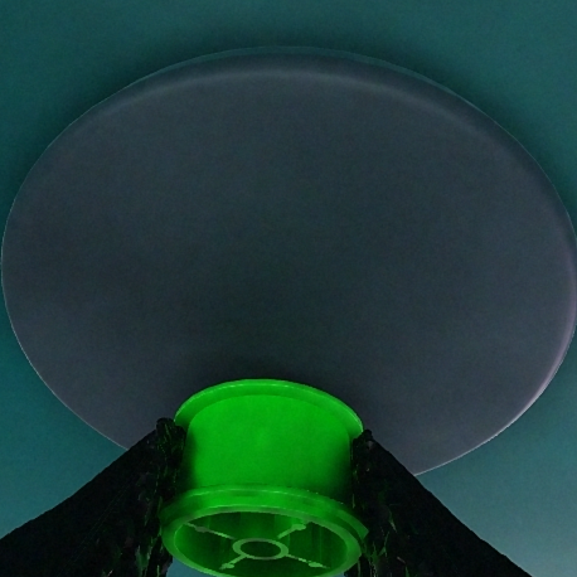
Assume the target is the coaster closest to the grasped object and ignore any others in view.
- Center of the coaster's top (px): (278, 361)
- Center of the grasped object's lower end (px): (268, 430)
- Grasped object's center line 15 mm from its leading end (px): (263, 508)
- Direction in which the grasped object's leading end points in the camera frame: [0.07, -0.73, 0.68]
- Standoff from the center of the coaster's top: 9.0 mm
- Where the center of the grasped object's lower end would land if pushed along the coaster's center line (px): (271, 391)
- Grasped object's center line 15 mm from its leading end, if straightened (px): (262, 506)
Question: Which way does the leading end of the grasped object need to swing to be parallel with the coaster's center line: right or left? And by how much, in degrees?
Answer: 1° right
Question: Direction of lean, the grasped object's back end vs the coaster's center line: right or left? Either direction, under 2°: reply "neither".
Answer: neither
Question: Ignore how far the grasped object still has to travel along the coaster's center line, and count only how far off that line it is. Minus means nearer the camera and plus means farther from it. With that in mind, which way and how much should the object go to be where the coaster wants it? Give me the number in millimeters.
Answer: -8.8 mm
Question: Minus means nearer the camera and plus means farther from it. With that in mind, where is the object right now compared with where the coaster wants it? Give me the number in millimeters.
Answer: +8.8 mm
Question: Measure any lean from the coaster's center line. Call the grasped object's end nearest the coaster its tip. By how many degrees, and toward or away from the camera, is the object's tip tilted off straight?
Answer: 3 degrees, toward the camera.
